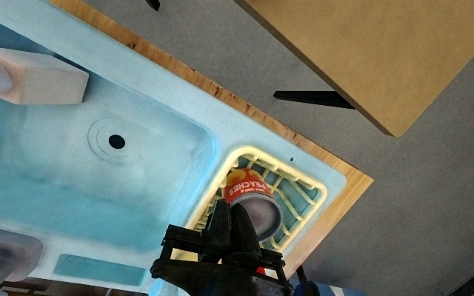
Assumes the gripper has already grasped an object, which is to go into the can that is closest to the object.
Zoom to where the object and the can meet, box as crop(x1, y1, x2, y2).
crop(210, 160, 310, 260)
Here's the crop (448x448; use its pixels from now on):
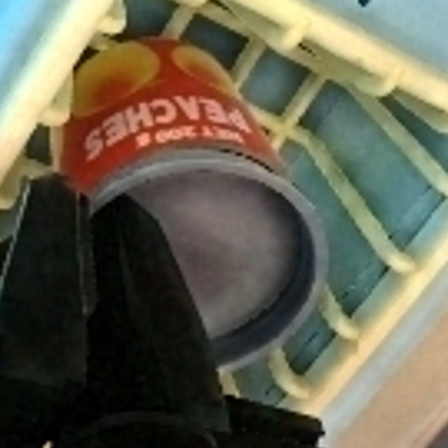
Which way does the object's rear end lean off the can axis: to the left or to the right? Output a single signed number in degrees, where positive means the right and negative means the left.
-4
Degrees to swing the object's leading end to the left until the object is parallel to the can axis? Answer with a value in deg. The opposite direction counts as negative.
4
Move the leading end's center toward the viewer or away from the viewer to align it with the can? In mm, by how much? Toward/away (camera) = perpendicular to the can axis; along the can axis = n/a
3.0 mm away
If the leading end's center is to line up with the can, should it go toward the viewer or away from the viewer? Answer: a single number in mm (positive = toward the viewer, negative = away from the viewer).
-3.0
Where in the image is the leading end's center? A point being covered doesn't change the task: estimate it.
(184, 250)
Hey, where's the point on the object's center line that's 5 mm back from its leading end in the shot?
(188, 266)
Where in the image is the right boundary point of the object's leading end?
(301, 217)
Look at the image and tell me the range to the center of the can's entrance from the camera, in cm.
19.1 cm
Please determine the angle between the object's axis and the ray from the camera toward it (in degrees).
44
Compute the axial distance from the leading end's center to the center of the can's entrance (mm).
3.2
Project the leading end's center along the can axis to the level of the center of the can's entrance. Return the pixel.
(181, 241)
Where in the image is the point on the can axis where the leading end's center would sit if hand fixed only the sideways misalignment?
(189, 259)
